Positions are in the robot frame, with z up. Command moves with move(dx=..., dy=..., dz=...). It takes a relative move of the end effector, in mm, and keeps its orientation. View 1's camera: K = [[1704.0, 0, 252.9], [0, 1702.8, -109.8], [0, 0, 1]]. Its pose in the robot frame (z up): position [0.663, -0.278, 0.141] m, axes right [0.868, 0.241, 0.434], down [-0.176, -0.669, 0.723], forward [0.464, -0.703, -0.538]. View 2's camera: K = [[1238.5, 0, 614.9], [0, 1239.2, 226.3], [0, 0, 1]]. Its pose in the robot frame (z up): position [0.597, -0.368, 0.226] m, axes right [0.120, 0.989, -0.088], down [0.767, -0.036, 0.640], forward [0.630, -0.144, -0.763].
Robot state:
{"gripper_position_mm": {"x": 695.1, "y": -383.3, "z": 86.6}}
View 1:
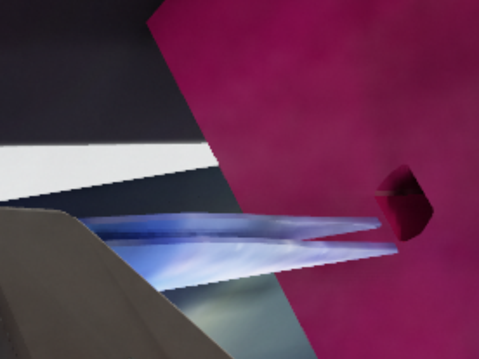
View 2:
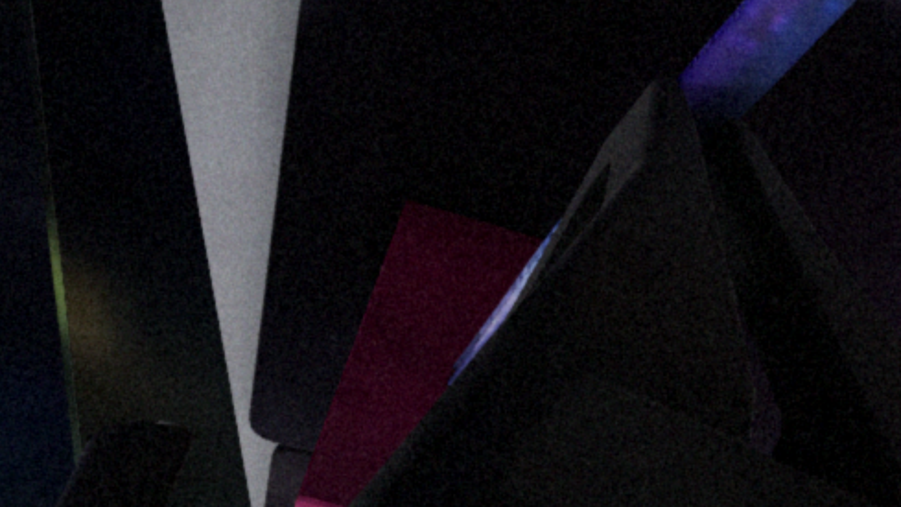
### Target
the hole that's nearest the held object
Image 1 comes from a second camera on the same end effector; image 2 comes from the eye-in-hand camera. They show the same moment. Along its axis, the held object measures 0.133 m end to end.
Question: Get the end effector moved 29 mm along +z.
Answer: move(dx=0.0, dy=0.0, dz=29.0)
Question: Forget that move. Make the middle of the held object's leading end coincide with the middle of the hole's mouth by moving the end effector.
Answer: move(dx=3.2, dy=1.4, dz=-2.2)
